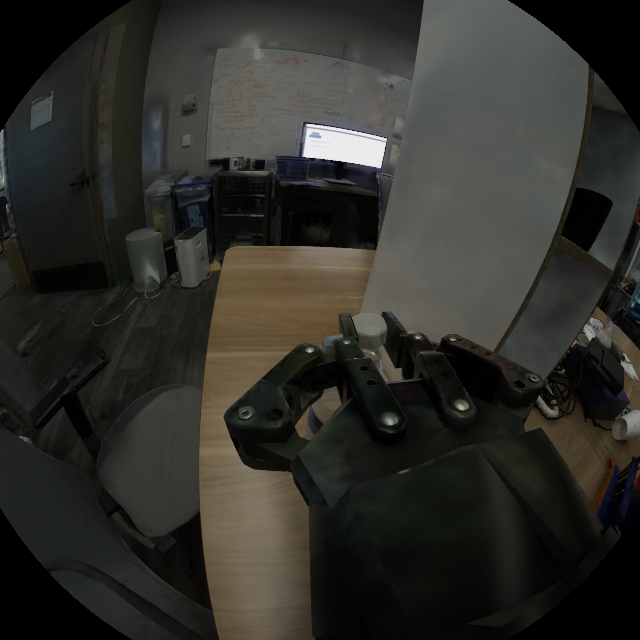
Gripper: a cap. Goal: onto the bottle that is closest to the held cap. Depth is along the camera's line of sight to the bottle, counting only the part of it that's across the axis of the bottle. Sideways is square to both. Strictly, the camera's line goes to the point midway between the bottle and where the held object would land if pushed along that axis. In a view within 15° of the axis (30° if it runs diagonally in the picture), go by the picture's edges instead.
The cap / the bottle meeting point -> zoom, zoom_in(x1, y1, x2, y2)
zoom_in(310, 270, 410, 370)
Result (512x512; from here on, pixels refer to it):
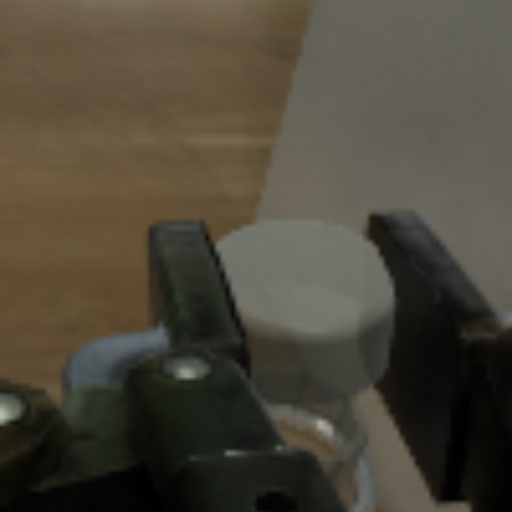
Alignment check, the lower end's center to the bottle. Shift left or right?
Right
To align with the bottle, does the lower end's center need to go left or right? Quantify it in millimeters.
Right, 3.8 mm
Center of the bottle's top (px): (299, 412)
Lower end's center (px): (293, 341)
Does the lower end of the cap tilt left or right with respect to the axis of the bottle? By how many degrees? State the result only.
Right, 10 degrees
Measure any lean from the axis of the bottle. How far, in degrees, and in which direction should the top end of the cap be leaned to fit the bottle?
10° to the right
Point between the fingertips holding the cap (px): (283, 279)
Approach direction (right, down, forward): [-0.14, 0.79, 0.60]
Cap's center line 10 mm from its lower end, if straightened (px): (313, 281)
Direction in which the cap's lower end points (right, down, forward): [0.04, 0.82, 0.57]
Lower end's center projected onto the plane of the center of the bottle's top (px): (271, 408)
